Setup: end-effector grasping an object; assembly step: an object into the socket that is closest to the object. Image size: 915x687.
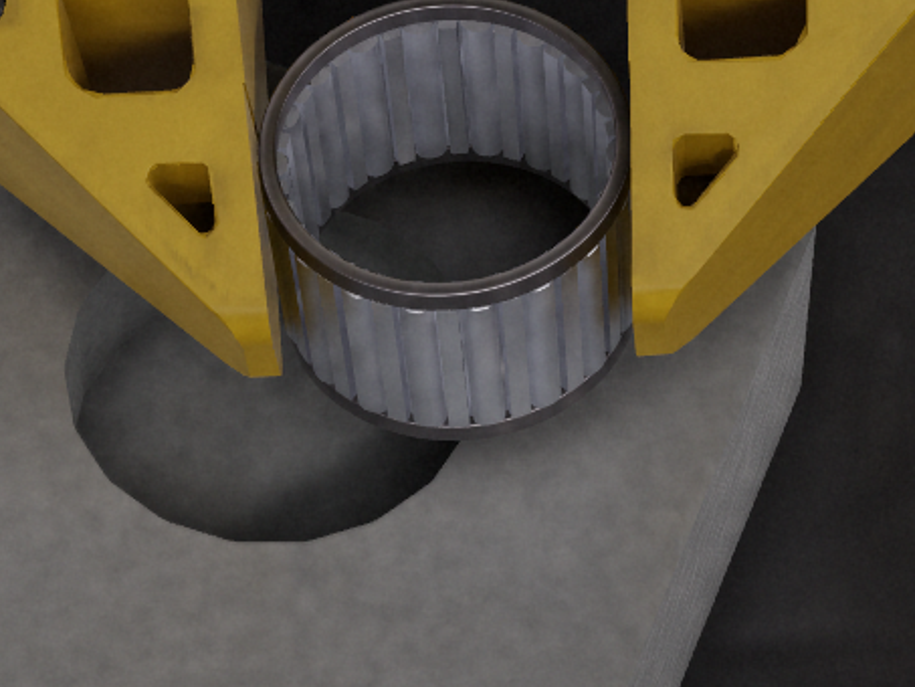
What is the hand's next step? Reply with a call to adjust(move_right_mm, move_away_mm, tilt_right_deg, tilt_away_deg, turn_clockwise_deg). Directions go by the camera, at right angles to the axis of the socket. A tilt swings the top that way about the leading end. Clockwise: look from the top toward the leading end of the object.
adjust(-16.6, -5.9, 4, 0, 0)
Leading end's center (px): [461, 293]
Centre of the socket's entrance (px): [272, 368]
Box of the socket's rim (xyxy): [68, 201, 476, 542]
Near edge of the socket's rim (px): [270, 544]
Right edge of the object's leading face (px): [641, 286]
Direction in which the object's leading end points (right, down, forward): [0.07, 0.56, 0.83]
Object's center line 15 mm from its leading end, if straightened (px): [463, 193]
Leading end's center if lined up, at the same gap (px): [271, 349]
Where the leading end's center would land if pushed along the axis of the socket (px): [460, 312]
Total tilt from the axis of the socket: 4°
